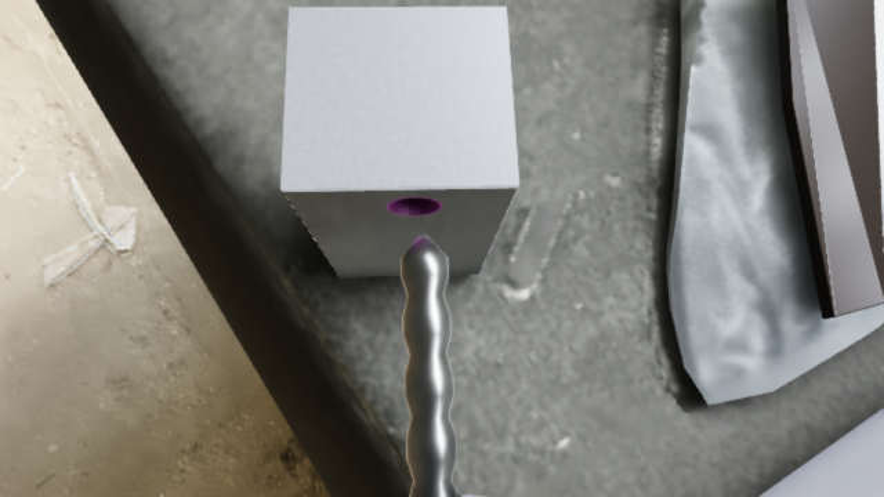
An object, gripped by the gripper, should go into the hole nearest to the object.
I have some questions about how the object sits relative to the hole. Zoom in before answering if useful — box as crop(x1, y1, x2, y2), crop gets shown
crop(320, 130, 580, 390)
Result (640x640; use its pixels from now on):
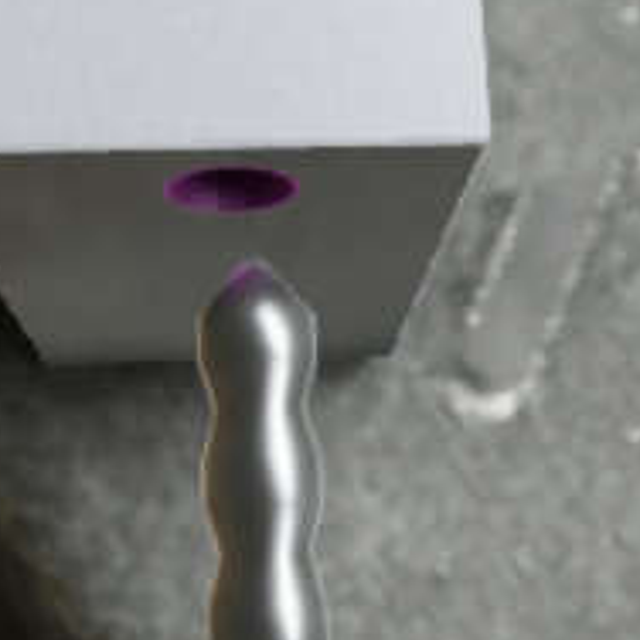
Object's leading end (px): (253, 248)
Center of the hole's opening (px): (232, 190)
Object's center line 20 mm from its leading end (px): (262, 481)
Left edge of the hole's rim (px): (167, 191)
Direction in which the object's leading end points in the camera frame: [-0.04, -0.98, 0.18]
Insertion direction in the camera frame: [-0.03, -0.96, 0.26]
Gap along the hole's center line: 8 mm
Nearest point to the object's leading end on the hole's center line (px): (233, 271)
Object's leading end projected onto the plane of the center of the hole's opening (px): (251, 162)
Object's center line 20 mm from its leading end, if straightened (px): (258, 480)
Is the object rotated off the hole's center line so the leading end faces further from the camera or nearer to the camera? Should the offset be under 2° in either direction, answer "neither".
Nearer
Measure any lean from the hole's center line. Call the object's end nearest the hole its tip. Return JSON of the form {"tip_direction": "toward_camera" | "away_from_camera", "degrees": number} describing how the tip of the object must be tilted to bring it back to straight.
{"tip_direction": "away_from_camera", "degrees": 5}
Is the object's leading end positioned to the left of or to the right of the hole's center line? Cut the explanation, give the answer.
Right
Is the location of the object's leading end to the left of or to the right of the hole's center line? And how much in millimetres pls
2 mm right
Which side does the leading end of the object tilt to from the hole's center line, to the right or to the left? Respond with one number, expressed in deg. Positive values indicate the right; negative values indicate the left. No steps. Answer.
-1
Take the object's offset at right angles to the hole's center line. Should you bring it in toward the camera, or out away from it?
Out away from it
